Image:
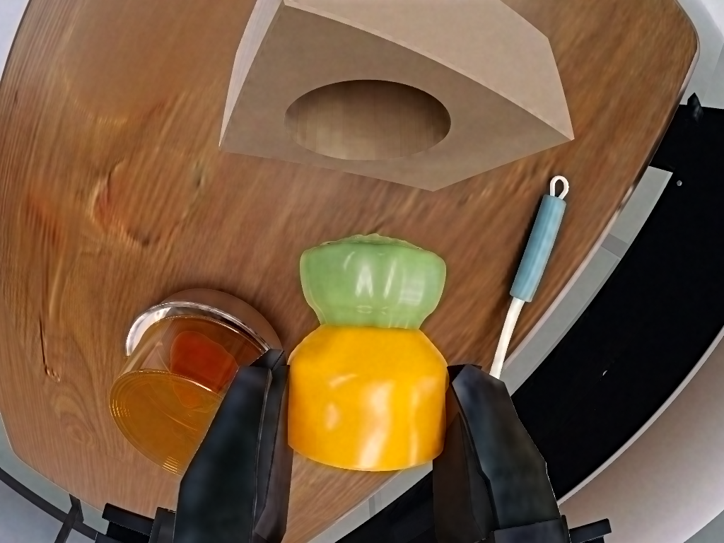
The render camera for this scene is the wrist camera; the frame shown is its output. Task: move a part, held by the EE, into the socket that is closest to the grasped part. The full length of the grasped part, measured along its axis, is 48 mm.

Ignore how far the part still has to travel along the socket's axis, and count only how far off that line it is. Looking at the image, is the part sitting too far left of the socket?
No
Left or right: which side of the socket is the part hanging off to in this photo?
right
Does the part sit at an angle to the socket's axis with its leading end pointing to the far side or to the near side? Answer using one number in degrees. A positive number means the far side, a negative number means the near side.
1
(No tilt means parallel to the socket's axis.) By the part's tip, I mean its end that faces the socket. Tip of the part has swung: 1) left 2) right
2
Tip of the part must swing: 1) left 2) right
1
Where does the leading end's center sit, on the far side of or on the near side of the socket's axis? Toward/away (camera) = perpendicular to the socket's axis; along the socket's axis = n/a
far side
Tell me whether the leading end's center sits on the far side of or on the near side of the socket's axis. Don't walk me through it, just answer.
far side
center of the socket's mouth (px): (367, 128)
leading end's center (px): (377, 238)
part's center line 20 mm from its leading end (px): (371, 326)
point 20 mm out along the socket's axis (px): (366, 211)
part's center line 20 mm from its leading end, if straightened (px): (377, 326)
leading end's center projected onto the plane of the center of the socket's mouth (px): (377, 141)
